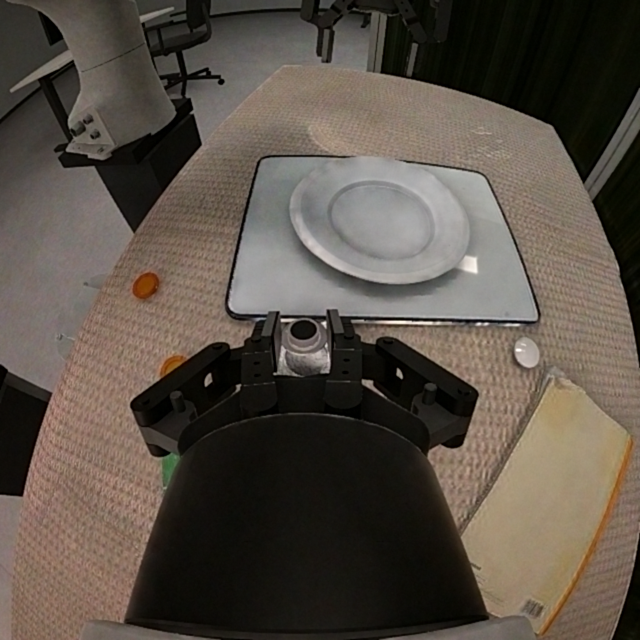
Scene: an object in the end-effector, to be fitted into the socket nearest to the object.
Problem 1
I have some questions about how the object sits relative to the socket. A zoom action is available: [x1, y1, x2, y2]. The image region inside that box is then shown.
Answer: [250, 300, 350, 400]
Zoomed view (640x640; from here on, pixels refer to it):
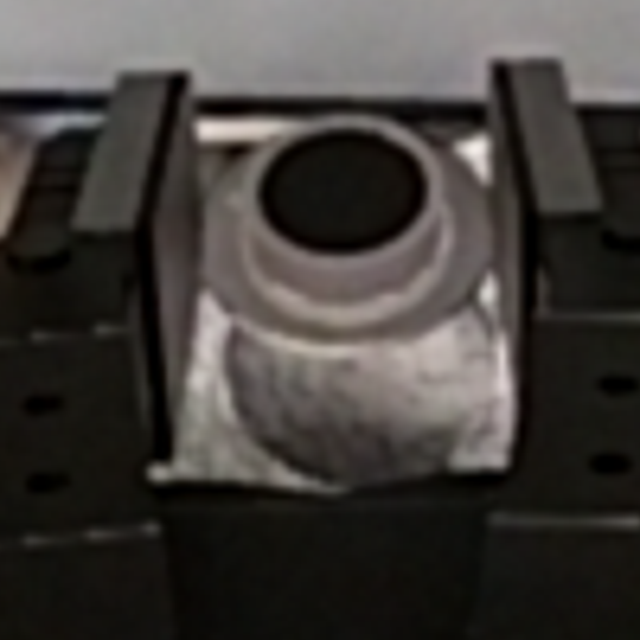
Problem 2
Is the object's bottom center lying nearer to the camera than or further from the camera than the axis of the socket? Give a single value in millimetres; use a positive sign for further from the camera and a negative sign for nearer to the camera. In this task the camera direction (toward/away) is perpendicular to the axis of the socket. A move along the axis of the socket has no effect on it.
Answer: -0.6
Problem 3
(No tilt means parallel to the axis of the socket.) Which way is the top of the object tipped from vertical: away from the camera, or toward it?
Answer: away
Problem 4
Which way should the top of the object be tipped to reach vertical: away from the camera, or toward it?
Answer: toward
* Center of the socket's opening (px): (360, 358)
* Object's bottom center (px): (348, 262)
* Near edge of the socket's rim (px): (373, 488)
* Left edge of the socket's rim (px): (225, 370)
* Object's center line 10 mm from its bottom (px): (343, 194)
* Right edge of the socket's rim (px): (496, 345)
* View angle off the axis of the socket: 20°
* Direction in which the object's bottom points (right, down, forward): [0.02, 0.69, 0.72]
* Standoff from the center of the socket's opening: 28.7 mm
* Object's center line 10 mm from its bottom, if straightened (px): (344, 221)
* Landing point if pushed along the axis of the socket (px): (358, 363)
